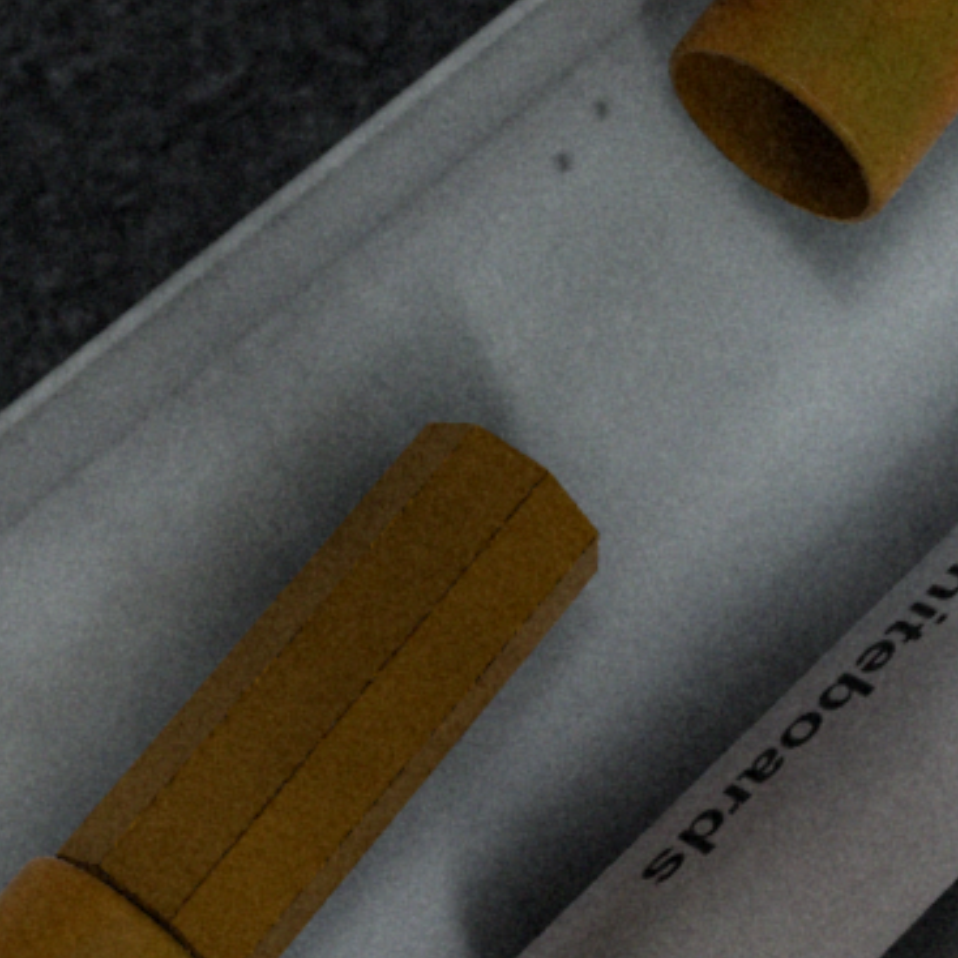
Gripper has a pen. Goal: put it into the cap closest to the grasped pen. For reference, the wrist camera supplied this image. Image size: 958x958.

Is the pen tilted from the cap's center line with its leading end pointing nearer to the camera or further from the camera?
further
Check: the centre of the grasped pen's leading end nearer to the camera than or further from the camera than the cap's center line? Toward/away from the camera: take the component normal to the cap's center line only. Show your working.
Leading end at (512, 497), cap at (770, 136)
Gap along the axis ≈ 27.1 mm
Pushed straight in, it lands at (784, 172)
Its miss has a component of 19.4 px further from the camera
Scale that way ≈ 5.93 px/mm
Offset = 19.4 / 5.93 = 3.3 mm
Answer: further
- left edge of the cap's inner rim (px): (677, 60)
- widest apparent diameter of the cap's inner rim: 239 px
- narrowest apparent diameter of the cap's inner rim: 89 px
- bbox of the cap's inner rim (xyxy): [675, 51, 868, 217]
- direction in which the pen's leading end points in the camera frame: [0.63, -0.72, 0.29]
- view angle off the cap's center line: 69 degrees
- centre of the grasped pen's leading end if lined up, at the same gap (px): (494, 466)
